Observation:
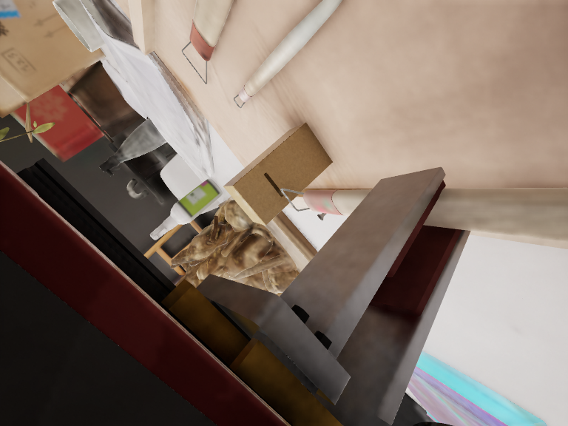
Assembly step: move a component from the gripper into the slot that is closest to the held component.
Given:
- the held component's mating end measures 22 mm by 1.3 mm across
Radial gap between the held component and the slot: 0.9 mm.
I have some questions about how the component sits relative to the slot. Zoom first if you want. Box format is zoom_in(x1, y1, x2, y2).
zoom_in(240, 100, 380, 240)
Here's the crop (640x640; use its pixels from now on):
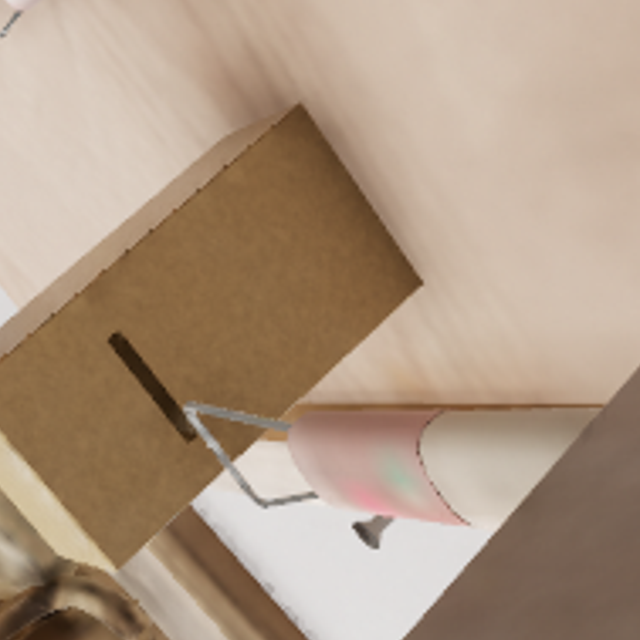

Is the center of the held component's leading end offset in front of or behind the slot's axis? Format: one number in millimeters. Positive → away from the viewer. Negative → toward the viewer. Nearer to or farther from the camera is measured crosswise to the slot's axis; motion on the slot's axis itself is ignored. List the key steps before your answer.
Leading end at [219, 455], slot at [154, 387]
Gap along the axis ≈ 22.1 mm
Pushed straight in, it lands at [167, 451]
Its miss has a component of 14.8 px away from the viewer
Scale that way ≈ 5.31 px/mm
Offset = 14.8 / 5.31 = 2.8 mm
Final answer: 2.8

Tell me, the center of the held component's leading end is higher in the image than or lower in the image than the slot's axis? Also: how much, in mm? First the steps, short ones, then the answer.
Leading end at [219, 455], slot at [154, 387]
Gap along the axis ≈ 22.1 mm
Pushed straight in, it lands at [167, 451]
Its miss has a component of 63.3 px toward the bottom of the picture
Scale that way ≈ 5.7 px/mm
Offset = 63.3 / 5.7 = 11.1 mm
Final answer: Lower, 11.1 mm
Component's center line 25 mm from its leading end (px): [293, 459]
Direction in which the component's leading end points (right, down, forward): [-0.41, -0.07, 0.91]
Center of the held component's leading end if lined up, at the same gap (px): [205, 385]
